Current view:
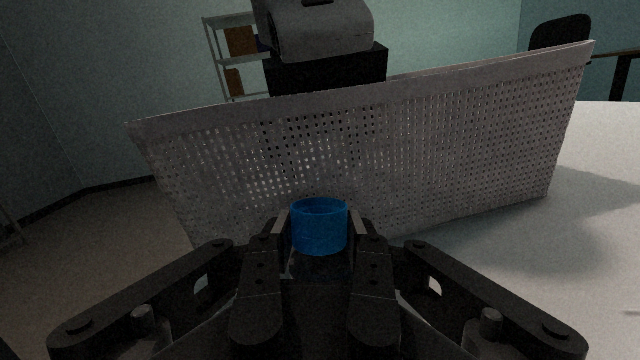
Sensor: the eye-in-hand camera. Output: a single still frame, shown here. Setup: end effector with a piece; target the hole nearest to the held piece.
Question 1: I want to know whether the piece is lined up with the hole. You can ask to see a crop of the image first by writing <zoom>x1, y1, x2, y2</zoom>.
<zoom>220, 170, 370, 320</zoom>
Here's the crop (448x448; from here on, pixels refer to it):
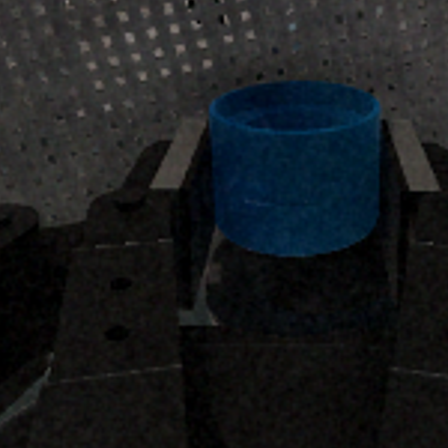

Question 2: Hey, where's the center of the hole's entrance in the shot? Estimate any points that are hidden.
(333, 255)

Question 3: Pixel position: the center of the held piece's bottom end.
(297, 219)

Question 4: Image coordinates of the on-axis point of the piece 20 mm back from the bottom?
(296, 125)

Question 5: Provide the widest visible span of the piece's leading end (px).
161 px

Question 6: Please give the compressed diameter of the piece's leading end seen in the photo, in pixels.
74 px

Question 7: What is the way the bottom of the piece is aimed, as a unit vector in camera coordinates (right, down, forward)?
[0.02, 0.98, 0.20]

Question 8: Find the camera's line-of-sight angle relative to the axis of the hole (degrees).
52°

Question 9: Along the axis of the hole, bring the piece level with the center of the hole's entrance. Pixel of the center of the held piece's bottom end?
(308, 271)

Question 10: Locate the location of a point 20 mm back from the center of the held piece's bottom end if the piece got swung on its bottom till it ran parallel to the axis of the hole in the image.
(280, 133)

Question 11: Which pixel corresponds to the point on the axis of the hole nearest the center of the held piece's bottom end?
(323, 203)

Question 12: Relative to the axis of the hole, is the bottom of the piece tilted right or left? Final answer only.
Left

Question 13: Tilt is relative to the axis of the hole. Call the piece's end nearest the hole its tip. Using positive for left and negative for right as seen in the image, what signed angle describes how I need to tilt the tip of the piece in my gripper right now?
-9°

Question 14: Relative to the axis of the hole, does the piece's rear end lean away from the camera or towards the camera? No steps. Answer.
Away

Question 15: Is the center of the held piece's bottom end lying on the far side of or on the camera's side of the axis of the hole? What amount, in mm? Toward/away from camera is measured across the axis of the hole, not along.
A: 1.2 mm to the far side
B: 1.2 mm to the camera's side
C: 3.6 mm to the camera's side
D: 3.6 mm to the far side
C

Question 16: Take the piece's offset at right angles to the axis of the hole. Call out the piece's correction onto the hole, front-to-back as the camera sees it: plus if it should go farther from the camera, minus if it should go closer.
+3.6 mm
